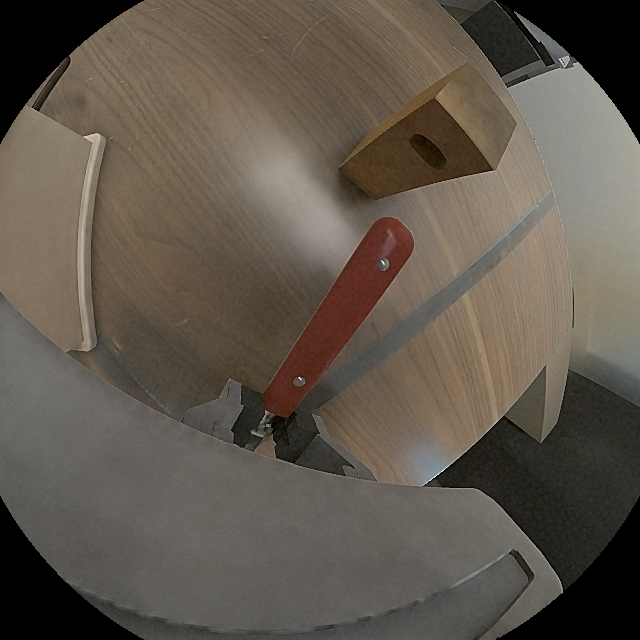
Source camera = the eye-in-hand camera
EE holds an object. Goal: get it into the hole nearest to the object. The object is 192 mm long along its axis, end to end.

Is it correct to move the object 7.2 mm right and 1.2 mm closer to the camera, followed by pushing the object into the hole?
No. That move goes the wrong way. Tilt the object's rear end 4° closer to the camera, pivoting on its leading end. Move the object 7.2 mm left and 1.2 mm closer to the camera. Then push it straight in.
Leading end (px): (402, 224)
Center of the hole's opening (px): (428, 152)
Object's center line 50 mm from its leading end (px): (322, 341)
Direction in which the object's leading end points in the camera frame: [0.56, -0.82, -0.17]
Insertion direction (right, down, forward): [0.57, -0.81, -0.10]
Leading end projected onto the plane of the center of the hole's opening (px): (443, 164)
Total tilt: 4°
